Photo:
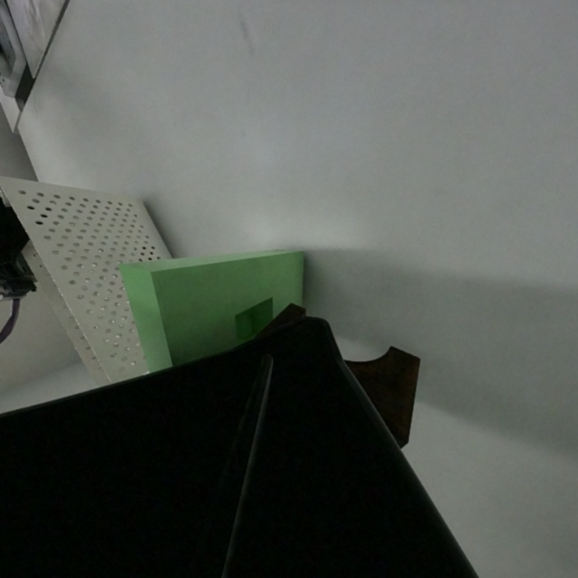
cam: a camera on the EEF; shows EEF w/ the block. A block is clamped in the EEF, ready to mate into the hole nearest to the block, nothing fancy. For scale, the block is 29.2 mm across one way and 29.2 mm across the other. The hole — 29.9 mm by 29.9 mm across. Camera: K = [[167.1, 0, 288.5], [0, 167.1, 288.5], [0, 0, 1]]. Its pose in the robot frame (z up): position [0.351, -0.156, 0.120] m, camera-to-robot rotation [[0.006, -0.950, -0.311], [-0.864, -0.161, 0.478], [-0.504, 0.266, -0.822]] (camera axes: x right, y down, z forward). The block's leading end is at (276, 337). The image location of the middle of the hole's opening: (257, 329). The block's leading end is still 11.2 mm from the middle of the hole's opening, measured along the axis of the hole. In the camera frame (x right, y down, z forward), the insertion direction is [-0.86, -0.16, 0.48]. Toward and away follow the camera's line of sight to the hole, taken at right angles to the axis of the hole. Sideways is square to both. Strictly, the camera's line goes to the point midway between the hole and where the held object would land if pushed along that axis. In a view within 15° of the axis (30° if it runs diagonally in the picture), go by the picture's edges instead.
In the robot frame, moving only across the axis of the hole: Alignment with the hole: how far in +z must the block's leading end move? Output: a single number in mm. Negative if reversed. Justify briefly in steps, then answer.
Move down in the image ≈ -0.3 mm, along [-0.77, 0.00, 0.64]
Move away from the camera ≈ -3.7 mm, along [-0.64, 0.00, -0.77]
z: -0.3 × 0.64 + -3.7 × -0.77 = 2.7 mm
Final answer: +2.7
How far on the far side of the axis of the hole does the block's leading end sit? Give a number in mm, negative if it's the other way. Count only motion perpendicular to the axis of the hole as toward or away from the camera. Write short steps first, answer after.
Leading end at (276, 337), hole at (257, 329)
Gap along the axis ≈ 11.2 mm
Pushed straight in, it lands at (260, 331)
Its miss has a component of 3.7 px away from the camera
Scale that way ≈ 1.0 px/mm
Offset = 3.7 / 1.0 = 3.7 mm
Final answer: +3.7
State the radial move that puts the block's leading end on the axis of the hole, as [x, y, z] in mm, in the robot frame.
[2.6, 0.0, 2.7]
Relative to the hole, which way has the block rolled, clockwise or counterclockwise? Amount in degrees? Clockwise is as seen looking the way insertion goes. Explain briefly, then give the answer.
Across its leading end, its midline runs from (257, 357) to (292, 320)
Matched to the hole, that would run from (257, 350) to (292, 326)
So it's rolled about 18° counterclockwise
Final answer: Counterclockwise, 18°
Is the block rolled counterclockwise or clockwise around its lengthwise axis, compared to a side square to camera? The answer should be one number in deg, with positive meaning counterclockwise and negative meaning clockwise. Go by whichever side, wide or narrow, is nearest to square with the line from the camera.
-28
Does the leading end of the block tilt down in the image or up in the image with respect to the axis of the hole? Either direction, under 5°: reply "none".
Up
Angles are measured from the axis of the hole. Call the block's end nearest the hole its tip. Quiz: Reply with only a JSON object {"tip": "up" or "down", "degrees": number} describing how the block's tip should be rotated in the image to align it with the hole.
{"tip": "down", "degrees": 9}
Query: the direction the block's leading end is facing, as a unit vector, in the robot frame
[0.12, 0.99, -0.11]
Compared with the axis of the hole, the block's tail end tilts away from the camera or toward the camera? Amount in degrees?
Toward, 1°
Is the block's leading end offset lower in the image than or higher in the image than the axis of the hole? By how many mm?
Lower, 0.3 mm
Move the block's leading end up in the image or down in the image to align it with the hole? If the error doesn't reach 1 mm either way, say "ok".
ok
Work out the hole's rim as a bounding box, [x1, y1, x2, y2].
[234, 296, 273, 368]
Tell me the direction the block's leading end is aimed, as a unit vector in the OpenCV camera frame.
[-0.80, -0.30, 0.52]
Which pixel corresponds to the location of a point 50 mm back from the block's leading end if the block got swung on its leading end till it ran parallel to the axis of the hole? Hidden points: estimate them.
(380, 374)
